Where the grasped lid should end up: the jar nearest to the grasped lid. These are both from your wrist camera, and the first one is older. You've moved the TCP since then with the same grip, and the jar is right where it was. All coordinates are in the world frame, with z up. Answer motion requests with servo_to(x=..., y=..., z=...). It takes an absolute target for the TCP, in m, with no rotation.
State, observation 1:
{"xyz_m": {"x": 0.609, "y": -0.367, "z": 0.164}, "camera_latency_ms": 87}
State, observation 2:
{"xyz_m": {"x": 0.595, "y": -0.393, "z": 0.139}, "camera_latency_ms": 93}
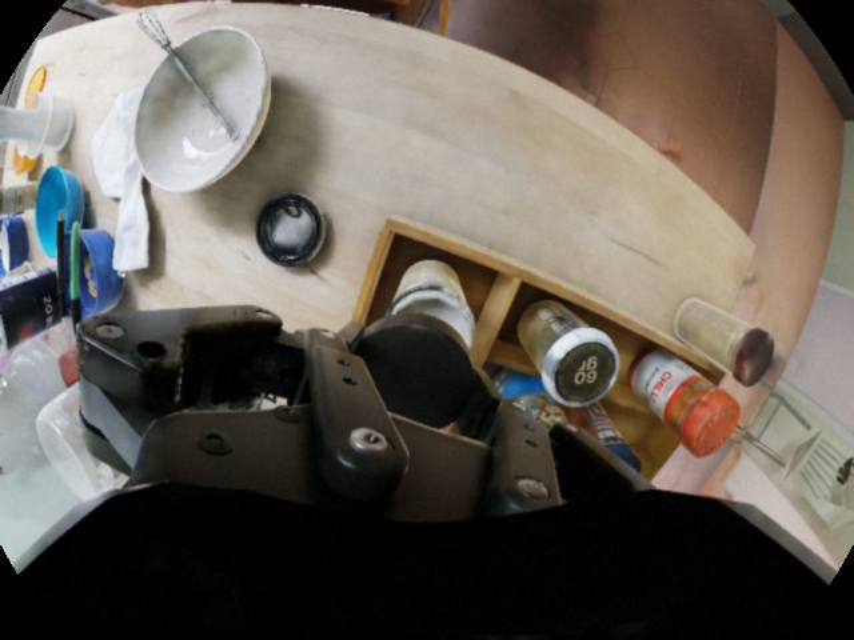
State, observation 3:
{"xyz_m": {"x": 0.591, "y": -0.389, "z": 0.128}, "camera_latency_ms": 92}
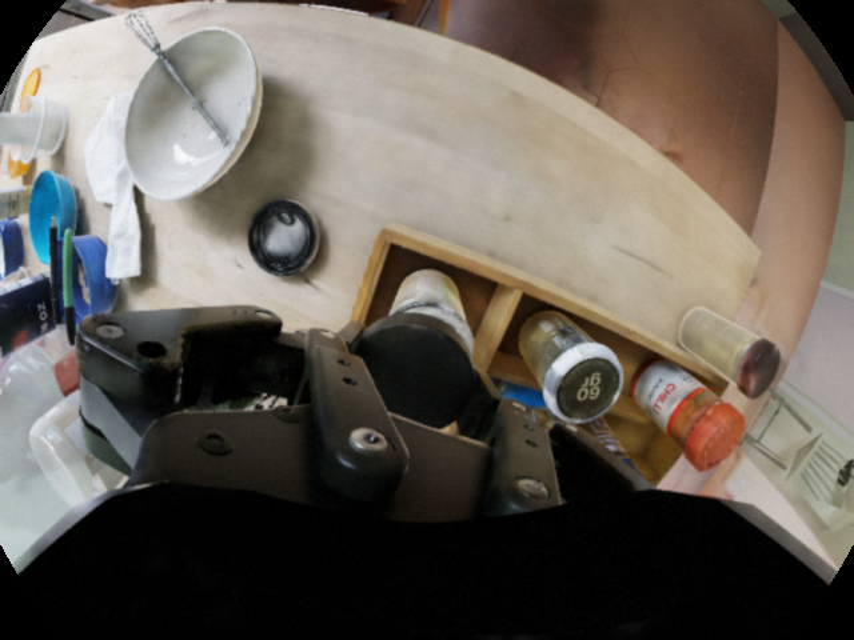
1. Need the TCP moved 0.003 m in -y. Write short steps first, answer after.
Now at {"x": 0.591, "y": -0.389, "z": 0.128}
Move by {"x": 0.000, "y": -0.003, "z": 0.000}
x: 0.591 + 0.000 = 0.591
y: -0.389 - 0.003 = -0.392
z: 0.128 + 0.000 = 0.128
Answer: servo_to(x=0.591, y=-0.392, z=0.128)
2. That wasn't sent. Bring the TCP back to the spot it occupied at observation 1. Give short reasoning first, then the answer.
Now at {"x": 0.591, "y": -0.389, "z": 0.128}
Move by {"x": 0.018, "y": 0.022, "z": 0.036}
x: 0.591 + 0.018 = 0.609
y: -0.389 + 0.022 = -0.367
z: 0.128 + 0.036 = 0.164
Answer: servo_to(x=0.609, y=-0.367, z=0.164)
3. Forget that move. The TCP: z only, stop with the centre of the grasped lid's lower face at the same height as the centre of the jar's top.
servo_to(x=0.591, y=-0.389, z=0.106)
